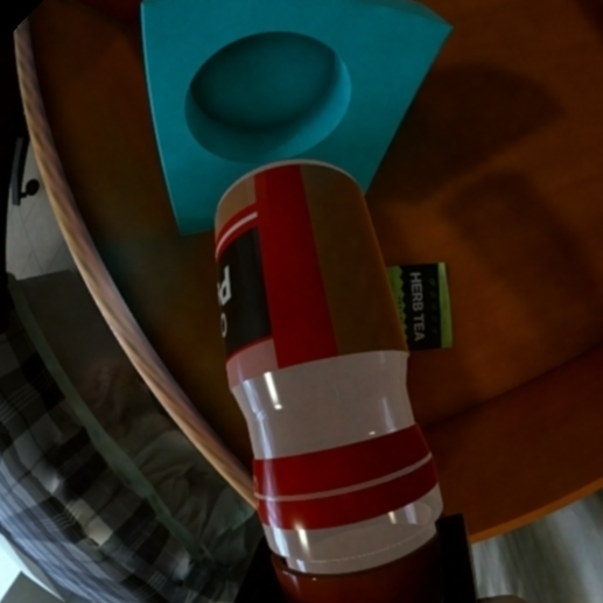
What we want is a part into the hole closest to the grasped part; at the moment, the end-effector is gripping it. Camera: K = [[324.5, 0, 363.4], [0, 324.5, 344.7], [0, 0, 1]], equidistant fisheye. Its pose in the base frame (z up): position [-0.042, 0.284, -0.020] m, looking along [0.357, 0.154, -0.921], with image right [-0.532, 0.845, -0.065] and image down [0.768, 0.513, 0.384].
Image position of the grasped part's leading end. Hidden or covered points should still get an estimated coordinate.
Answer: x=289, y=207

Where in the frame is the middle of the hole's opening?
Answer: x=269, y=105

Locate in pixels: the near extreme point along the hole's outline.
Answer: x=255, y=33

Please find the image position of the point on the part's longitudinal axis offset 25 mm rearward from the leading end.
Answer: x=299, y=266

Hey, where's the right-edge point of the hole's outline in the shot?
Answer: x=351, y=90

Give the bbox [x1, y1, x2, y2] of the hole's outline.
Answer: [185, 31, 351, 163]

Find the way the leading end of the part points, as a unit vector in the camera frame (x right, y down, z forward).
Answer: [-0.23, -0.95, 0.21]

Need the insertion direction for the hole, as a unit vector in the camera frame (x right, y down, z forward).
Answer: [-0.28, -0.94, 0.20]

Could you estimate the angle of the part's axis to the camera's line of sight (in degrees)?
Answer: 52

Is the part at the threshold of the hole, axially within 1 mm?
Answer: no

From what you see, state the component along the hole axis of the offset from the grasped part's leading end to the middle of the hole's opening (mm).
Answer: 26.9

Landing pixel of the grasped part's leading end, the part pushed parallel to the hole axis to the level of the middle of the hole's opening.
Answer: x=278, y=159

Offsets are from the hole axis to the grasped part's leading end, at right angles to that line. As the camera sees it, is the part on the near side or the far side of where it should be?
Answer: the far side

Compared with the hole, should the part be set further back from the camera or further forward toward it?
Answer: Further forward

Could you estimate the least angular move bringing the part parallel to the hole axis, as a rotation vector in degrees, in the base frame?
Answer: [-2, -1, 3]

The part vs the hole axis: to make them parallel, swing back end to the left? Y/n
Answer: no

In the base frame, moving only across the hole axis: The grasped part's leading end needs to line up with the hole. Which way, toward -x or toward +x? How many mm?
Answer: 16.1 mm -x

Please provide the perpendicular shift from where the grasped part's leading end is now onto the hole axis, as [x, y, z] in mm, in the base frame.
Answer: [-16.1, -5.5, 22.4]

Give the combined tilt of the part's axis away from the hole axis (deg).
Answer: 3
